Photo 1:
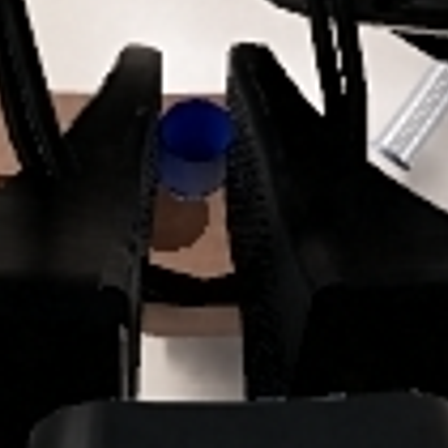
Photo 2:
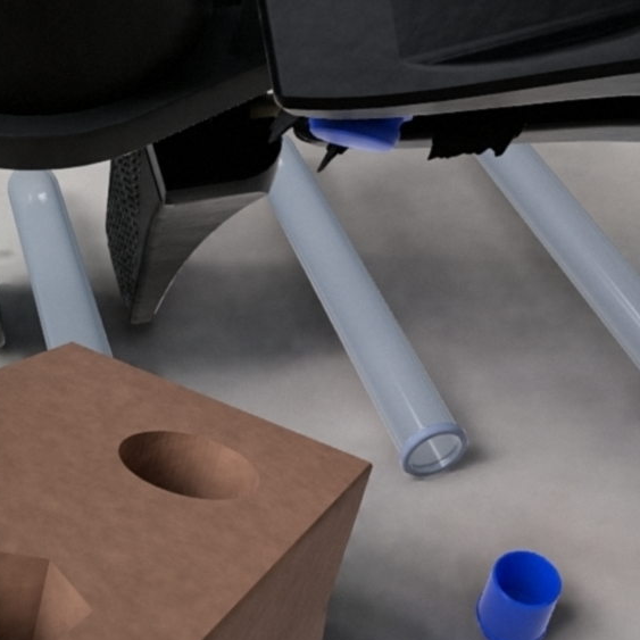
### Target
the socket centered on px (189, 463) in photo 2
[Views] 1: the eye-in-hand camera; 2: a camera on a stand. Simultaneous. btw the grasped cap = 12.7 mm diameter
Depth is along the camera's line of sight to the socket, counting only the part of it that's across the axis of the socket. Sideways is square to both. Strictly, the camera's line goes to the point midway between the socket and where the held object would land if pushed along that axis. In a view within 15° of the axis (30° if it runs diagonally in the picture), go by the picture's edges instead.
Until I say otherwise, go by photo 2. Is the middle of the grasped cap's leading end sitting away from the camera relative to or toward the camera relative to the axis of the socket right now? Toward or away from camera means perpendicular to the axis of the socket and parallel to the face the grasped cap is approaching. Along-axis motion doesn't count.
Away
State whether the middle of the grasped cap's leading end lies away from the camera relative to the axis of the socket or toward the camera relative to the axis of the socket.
Away
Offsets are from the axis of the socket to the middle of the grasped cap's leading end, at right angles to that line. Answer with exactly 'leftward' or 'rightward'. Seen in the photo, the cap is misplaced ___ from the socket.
rightward
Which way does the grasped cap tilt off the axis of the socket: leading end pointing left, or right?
Right
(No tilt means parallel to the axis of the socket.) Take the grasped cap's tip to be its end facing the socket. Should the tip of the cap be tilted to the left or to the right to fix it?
The tip should be tilted to the left.
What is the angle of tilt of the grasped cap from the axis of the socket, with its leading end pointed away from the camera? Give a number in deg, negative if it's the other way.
-14
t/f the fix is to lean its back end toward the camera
true
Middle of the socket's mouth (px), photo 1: [169, 214]
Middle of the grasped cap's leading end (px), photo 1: [192, 175]
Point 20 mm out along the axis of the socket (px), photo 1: [148, 186]
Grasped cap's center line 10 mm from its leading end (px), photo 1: [194, 148]
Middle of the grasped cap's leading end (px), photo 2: [351, 142]
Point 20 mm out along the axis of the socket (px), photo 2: [228, 310]
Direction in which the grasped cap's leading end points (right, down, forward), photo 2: [-0.21, 0.97, 0.12]
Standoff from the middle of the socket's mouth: 40 mm
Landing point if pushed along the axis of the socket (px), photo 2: [264, 447]
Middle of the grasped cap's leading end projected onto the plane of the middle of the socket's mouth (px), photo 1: [226, 236]
